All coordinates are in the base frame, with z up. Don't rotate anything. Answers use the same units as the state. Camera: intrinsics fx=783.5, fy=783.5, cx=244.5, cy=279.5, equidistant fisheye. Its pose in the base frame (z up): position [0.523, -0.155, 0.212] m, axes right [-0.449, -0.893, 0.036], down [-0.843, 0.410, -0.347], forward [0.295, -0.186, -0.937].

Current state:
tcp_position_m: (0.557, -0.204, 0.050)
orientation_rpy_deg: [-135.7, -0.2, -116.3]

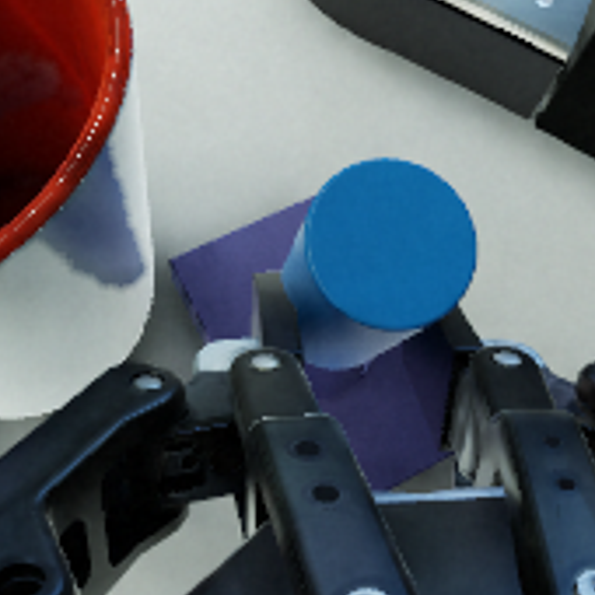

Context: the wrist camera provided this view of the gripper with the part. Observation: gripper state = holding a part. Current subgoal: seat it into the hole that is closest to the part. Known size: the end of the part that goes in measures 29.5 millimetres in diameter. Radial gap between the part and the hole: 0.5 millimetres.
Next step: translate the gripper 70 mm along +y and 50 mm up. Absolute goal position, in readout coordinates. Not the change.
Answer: (0.557, -0.134, 0.100)

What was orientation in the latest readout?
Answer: [-135.7, -0.2, -116.3]

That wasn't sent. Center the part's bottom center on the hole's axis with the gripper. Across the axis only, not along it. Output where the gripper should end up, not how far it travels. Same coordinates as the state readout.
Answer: (0.556, -0.201, 0.050)
